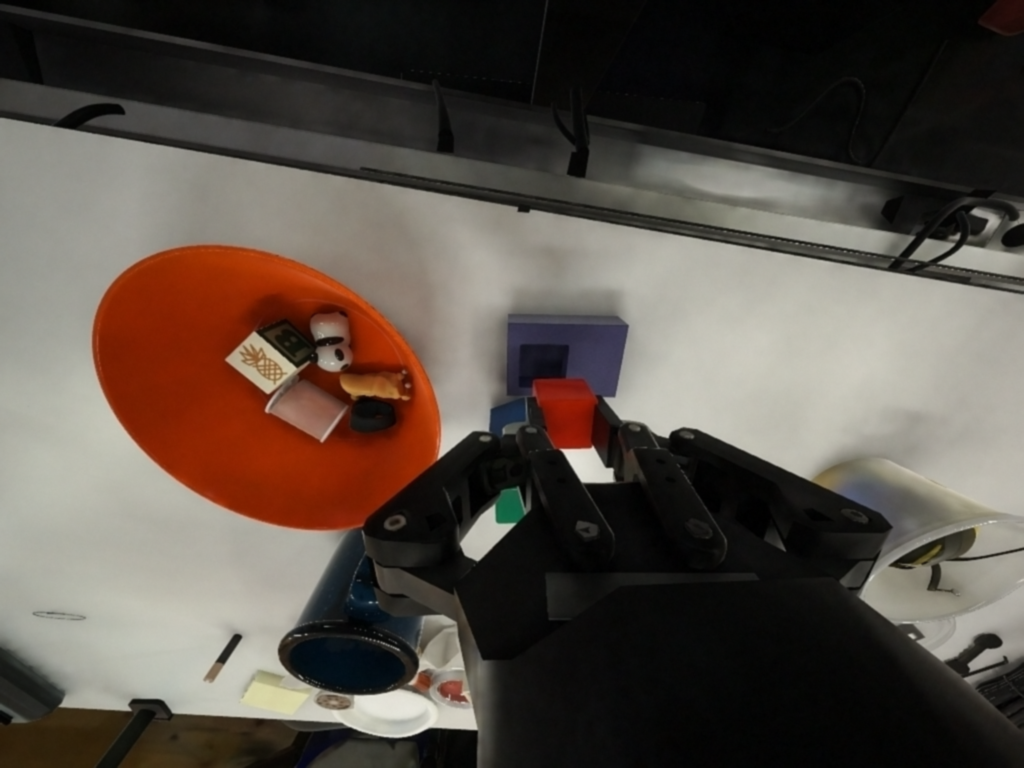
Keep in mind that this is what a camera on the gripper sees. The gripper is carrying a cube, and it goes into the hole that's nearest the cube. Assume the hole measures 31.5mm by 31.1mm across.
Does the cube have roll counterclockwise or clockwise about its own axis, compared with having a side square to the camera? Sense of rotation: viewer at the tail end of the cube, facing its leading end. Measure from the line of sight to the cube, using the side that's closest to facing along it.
clockwise
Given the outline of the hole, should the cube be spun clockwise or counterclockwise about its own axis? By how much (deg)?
1.3° clockwise
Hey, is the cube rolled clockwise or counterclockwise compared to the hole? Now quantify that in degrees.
1.3° counterclockwise
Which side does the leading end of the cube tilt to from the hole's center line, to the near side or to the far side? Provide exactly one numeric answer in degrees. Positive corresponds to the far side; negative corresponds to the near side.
3.5
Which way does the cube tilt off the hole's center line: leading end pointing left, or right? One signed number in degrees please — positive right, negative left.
-2.4
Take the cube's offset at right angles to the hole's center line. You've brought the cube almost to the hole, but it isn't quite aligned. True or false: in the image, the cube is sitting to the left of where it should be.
False
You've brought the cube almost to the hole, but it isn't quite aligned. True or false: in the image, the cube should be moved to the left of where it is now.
True
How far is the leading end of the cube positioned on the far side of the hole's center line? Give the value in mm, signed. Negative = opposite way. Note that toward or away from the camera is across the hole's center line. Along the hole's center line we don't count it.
11.7
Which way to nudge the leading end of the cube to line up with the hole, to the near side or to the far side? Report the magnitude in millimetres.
11.7 mm to the near side
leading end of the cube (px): (557, 401)
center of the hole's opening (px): (543, 366)
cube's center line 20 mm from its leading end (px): (563, 417)
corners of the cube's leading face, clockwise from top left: (532, 378), (584, 377), (580, 422), (531, 423)
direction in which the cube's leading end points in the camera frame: [-0.03, -0.38, 0.92]
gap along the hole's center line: 27.3 mm
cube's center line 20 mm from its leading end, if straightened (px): (562, 419)
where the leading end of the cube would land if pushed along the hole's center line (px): (551, 381)
